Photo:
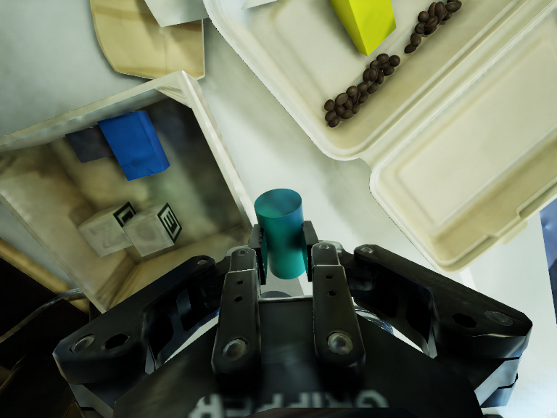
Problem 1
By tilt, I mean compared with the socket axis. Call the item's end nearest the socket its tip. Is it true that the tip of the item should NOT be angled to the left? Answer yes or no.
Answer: no
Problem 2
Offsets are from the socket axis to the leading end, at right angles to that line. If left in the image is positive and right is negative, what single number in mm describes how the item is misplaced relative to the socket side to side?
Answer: -3 mm
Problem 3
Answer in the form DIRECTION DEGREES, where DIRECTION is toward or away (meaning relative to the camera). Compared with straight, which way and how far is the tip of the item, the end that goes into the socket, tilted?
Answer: away 20
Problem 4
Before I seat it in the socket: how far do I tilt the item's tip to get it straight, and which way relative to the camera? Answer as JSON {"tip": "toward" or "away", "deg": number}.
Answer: {"tip": "toward", "deg": 20}
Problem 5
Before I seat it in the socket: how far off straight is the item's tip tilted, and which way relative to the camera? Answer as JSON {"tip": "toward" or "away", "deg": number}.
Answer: {"tip": "away", "deg": 20}
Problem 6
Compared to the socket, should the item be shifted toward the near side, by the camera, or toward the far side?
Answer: Toward the near side, 6 mm.
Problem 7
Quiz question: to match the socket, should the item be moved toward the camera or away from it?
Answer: Toward it
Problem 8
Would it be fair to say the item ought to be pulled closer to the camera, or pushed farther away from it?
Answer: pulled
